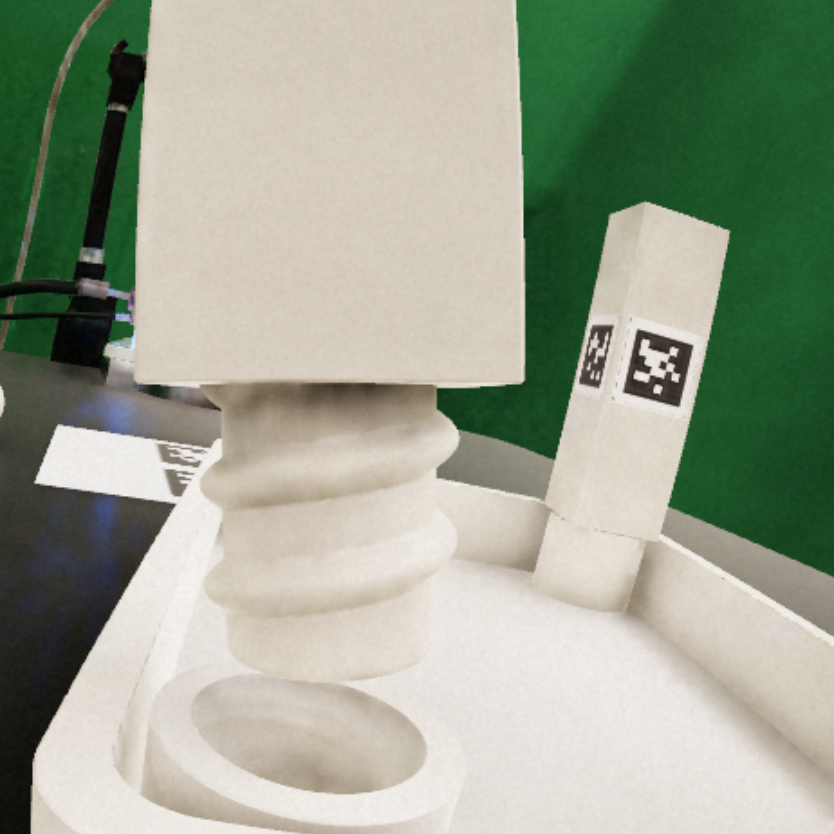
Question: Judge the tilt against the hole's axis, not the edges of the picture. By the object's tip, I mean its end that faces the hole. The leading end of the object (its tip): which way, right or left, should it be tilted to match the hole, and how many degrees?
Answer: Left, 12.0°
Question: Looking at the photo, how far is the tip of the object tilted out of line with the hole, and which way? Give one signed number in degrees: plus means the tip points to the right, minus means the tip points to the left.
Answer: 12.0°
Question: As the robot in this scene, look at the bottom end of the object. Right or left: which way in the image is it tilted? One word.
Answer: right
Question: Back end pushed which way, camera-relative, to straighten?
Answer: Toward the camera.
